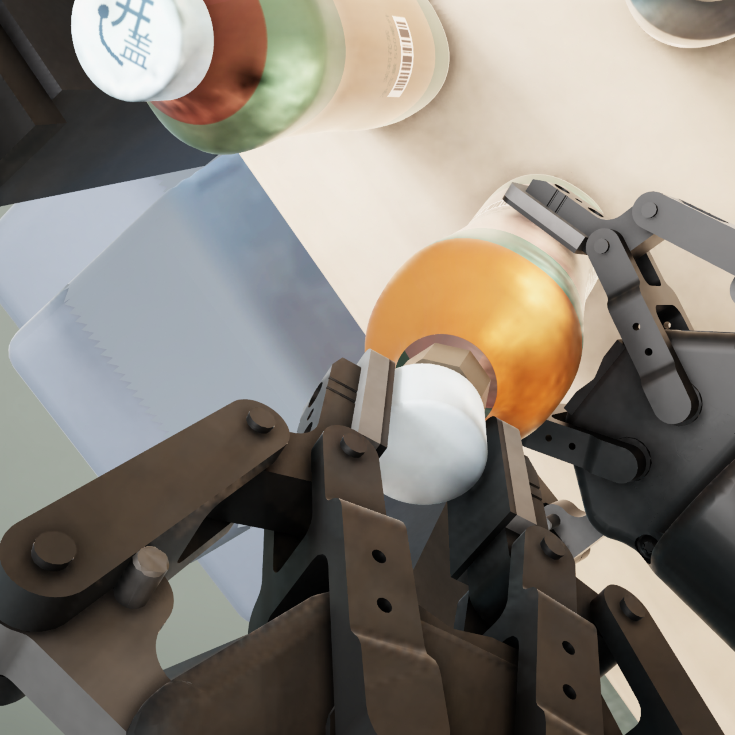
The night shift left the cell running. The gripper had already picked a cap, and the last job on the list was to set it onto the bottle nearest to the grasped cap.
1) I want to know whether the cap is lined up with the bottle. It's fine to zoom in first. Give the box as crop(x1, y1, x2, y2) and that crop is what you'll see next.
crop(300, 310, 520, 530)
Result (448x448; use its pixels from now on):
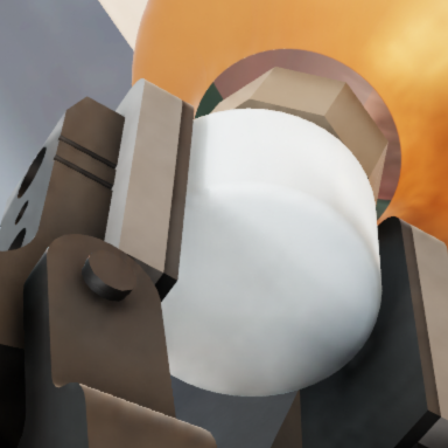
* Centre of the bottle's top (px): [272, 192]
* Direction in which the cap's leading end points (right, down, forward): [0.08, -0.52, 0.85]
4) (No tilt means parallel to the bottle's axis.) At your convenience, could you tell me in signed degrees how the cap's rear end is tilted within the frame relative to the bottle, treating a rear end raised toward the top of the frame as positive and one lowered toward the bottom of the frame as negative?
-11°
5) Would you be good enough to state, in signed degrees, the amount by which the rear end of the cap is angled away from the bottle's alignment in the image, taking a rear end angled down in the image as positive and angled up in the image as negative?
+11°
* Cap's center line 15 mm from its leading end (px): [248, 287]
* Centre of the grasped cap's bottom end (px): [250, 210]
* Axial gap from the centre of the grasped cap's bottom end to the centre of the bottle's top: 6.7 mm
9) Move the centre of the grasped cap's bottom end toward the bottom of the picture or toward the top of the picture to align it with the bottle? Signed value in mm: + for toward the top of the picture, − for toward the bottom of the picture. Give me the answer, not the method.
-0.1
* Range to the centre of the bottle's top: 20.0 cm
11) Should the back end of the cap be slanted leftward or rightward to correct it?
It should be slanted leftward.
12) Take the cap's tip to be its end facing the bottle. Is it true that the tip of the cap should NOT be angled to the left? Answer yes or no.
yes
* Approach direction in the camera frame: [0.32, -0.33, 0.89]
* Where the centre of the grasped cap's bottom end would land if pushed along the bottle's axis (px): [264, 190]
